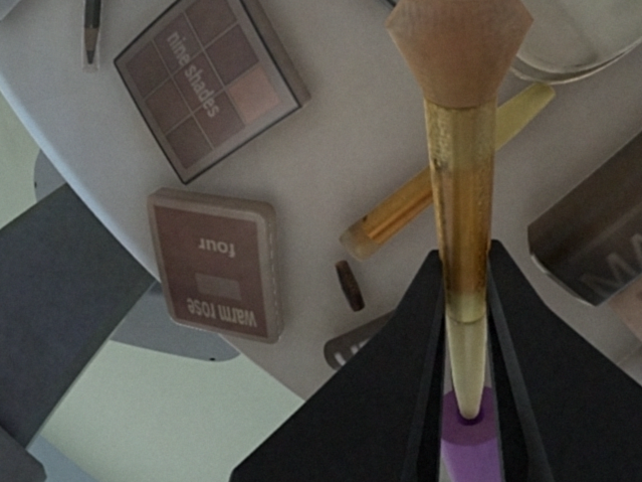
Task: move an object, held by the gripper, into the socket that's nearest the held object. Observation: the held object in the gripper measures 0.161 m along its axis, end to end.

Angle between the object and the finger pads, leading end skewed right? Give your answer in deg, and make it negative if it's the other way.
2

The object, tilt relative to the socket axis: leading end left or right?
left

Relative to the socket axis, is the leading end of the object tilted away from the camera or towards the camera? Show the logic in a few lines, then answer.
Leading end at x=469, y=411
50 mm back along its center line: x=465, y=356
If it were straight, that would be at x=447, y=320
The difference has a component of 33.0 px towards the camera
At about 2.07 px/mm, that's 33.0 / 2.07 = 15.9 mm
Its rear end leans asin(15.9 / 50) = 19° that way, so its leading end points away from the camera
Answer: away

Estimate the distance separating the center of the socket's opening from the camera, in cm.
20.1 cm

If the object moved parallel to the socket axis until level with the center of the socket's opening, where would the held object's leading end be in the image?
x=470, y=414
